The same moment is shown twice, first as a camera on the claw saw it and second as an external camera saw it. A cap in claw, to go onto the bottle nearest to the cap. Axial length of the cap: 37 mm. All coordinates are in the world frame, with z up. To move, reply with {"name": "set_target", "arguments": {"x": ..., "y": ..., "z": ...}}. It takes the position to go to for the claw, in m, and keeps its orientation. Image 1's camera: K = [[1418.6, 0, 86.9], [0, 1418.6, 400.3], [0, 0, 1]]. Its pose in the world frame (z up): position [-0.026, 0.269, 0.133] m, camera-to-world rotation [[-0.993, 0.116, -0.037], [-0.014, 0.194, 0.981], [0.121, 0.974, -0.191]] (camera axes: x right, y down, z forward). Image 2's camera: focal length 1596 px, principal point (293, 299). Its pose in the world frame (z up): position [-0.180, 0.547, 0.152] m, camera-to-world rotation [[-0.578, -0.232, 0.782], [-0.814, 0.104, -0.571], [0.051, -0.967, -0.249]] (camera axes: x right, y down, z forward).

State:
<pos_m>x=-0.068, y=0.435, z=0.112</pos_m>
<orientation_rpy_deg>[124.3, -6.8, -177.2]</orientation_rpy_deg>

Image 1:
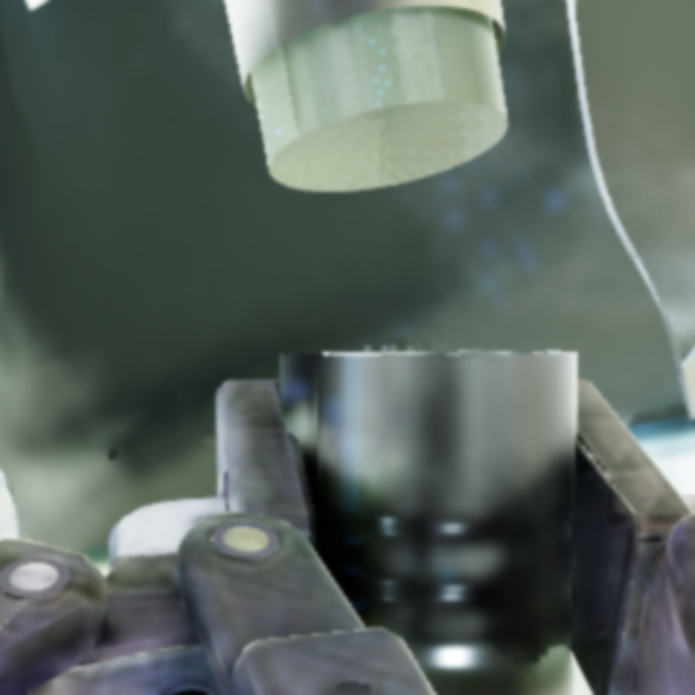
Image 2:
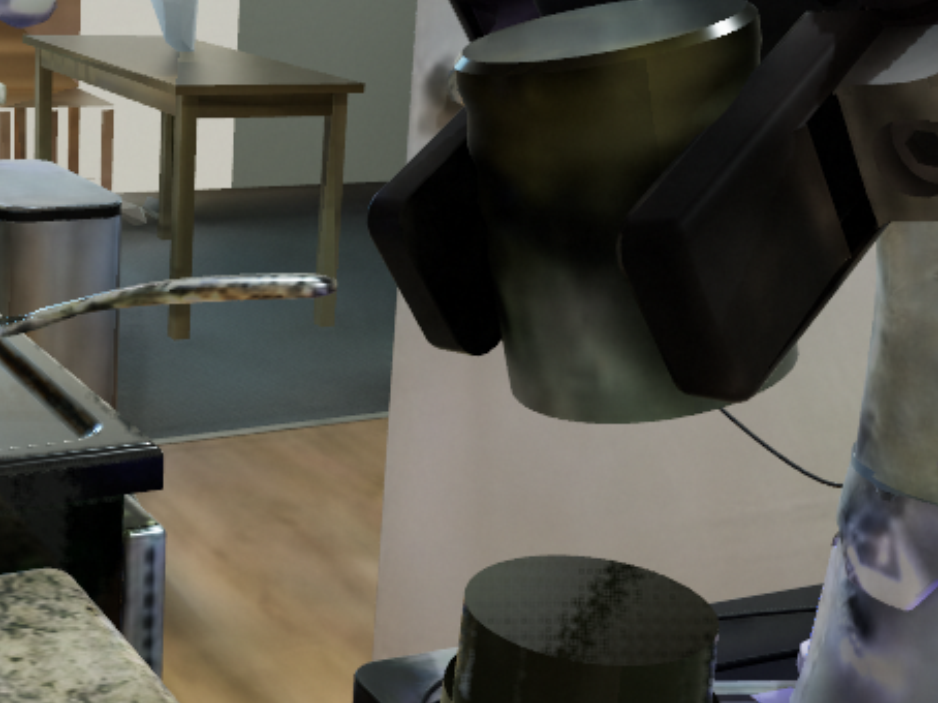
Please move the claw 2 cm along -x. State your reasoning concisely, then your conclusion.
Now at x=-0.068, y=0.435, z=0.112
Move by x=-0.020, y=0.000, z=0.000
x: -0.068 - 0.020 = -0.088
y: 0.435 + 0.000 = 0.435
z: 0.112 + 0.000 = 0.112
Final answer: {"name": "set_target", "arguments": {"x": -0.088, "y": 0.435, "z": 0.112}}

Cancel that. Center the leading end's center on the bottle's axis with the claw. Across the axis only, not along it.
{"name": "set_target", "arguments": {"x": -0.070, "y": 0.443, "z": 0.112}}
